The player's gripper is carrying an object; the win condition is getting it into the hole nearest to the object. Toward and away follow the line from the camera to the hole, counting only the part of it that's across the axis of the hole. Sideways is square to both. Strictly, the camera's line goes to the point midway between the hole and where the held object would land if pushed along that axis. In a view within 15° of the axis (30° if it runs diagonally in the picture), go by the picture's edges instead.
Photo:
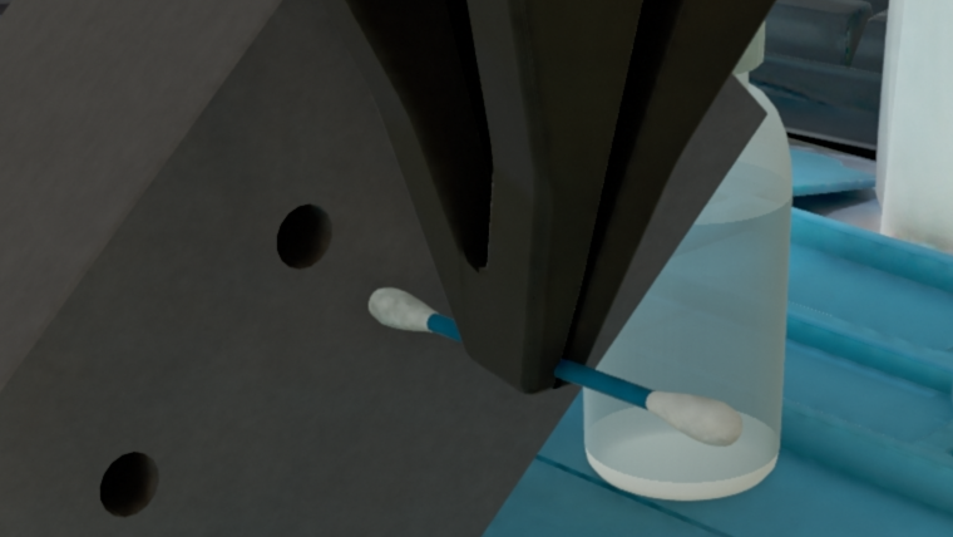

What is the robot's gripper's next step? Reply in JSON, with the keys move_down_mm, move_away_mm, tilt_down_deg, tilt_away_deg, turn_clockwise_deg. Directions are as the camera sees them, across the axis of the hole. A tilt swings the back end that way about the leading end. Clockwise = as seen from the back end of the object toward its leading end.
{"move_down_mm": -3.6, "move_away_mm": 6.5, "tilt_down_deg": 3, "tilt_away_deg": 10, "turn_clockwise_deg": 0}

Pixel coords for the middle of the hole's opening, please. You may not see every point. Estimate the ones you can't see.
(304, 236)

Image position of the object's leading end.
(377, 301)

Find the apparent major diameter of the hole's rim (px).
69

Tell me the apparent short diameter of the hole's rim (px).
53

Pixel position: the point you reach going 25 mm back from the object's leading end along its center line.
(479, 338)

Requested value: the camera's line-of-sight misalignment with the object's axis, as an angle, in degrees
31.3

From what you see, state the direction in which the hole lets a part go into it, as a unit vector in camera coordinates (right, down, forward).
[-0.60, -0.26, 0.76]

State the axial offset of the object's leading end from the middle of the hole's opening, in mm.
26.8

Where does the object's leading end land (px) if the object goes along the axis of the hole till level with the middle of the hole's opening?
(258, 244)

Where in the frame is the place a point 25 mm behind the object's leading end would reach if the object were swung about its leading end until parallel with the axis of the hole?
(500, 360)
